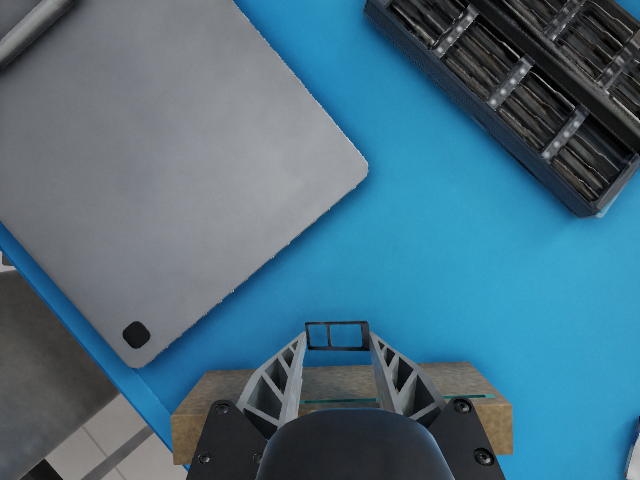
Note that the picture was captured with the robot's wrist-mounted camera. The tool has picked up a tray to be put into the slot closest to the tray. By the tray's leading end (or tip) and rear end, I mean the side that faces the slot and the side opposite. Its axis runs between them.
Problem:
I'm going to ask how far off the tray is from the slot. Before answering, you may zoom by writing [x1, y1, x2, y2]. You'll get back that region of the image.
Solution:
[260, 280, 410, 430]
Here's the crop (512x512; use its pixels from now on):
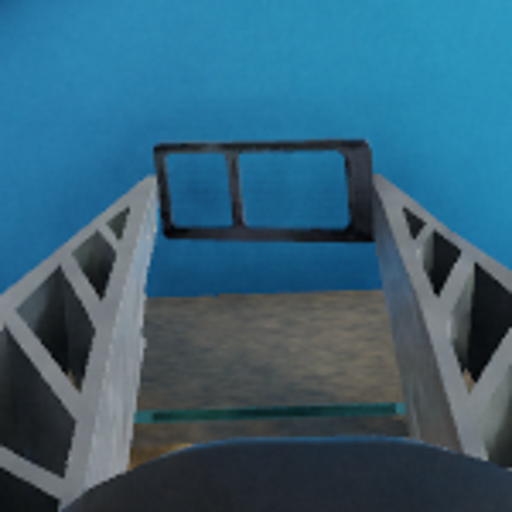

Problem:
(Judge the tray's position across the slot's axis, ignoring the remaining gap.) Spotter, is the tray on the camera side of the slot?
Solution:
No

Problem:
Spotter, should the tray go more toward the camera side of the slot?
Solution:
Yes

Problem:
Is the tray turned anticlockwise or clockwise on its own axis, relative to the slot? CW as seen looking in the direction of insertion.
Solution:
Clockwise

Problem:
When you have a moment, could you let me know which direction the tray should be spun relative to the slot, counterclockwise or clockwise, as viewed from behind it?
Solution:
Counterclockwise

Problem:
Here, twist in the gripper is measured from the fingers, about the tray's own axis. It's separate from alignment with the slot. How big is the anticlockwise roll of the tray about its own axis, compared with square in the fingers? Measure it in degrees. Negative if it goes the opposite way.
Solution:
-9

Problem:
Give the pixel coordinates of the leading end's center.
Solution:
(269, 239)

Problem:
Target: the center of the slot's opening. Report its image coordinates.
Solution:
(273, 412)

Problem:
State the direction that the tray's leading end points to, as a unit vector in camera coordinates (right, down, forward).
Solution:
[0.05, 1.00, 0.06]

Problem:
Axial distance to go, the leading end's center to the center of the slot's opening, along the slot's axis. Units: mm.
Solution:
18.6 mm

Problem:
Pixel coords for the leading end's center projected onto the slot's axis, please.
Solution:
(267, 273)

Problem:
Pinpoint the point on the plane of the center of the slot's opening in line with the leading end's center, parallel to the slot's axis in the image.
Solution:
(274, 369)
